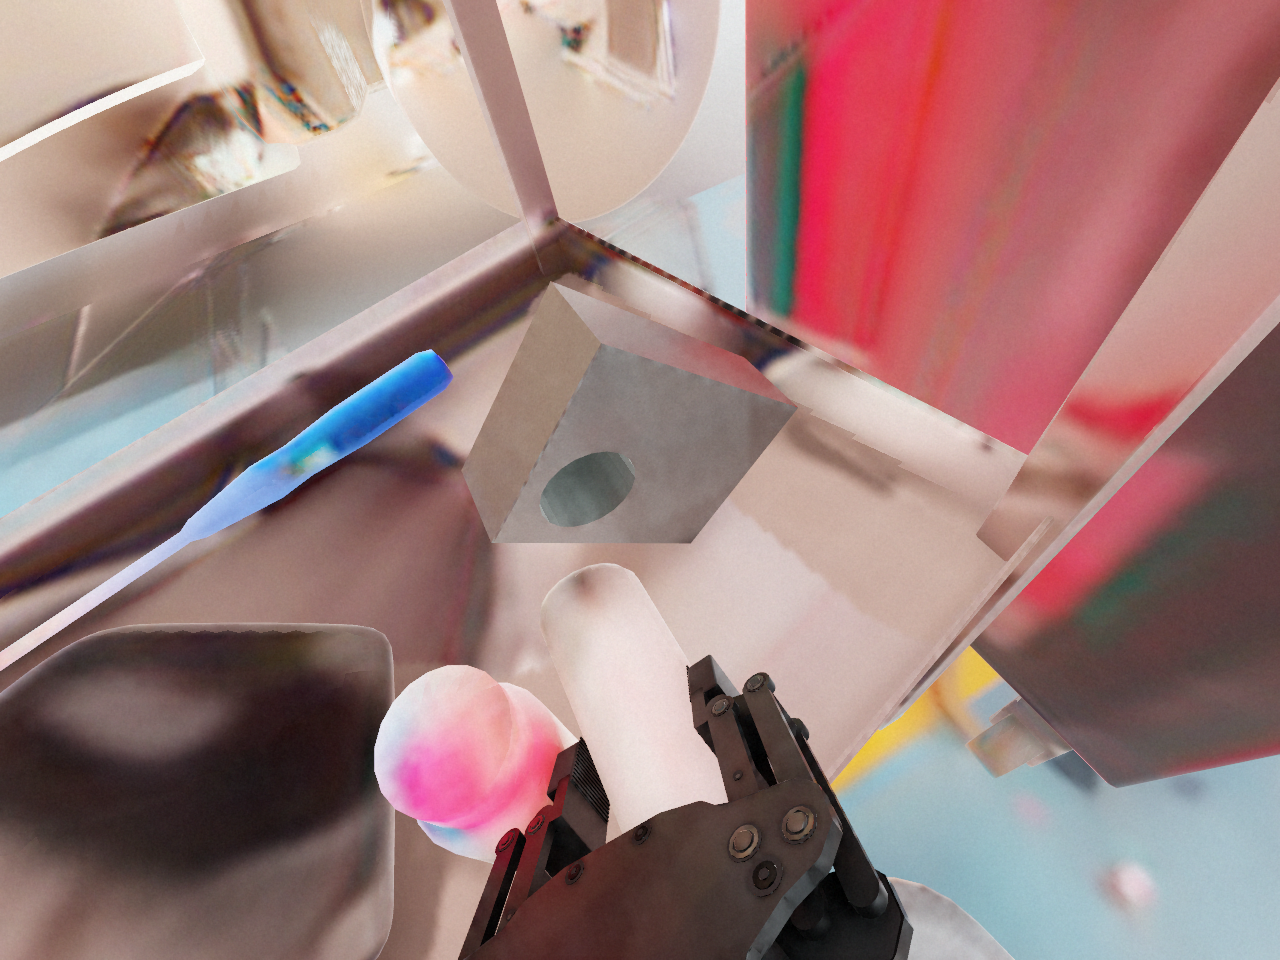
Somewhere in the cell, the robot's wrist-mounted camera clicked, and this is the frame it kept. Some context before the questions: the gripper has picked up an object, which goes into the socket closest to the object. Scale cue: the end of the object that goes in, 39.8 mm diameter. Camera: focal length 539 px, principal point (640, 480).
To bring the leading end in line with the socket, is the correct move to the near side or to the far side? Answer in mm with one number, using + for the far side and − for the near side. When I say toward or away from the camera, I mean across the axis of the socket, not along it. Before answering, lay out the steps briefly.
Leading end at (587, 597), socket at (589, 491)
Gap along the axis ≈ 33.6 mm
Pushed straight in, it lands at (553, 531)
Its miss has a component of 18.3 px to the far side
Scale that way ≈ 1.49 px/mm
Offset = 18.3 / 1.49 = 12.3 mm
So: -12.3
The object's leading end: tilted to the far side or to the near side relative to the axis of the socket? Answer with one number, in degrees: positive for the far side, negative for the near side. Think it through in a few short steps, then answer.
Leading end at (587, 597)
50 mm back along its center line: (648, 718)
If it were straight, that would be at (651, 723)
The difference has a component of 5.1 px to the near side
At about 0.87 px/mm, that's 5.1 / 0.87 = 5.9 mm
Its tail end leans asin(5.9 / 50) = 7° that way, so its leading end points to the far side
So: 7
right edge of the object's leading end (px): (630, 572)
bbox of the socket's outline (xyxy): [539, 451, 634, 526]
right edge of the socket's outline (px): (634, 466)
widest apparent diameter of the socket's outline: 103 px
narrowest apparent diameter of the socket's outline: 63 px
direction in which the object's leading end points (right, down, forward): [-0.44, -0.60, 0.67]
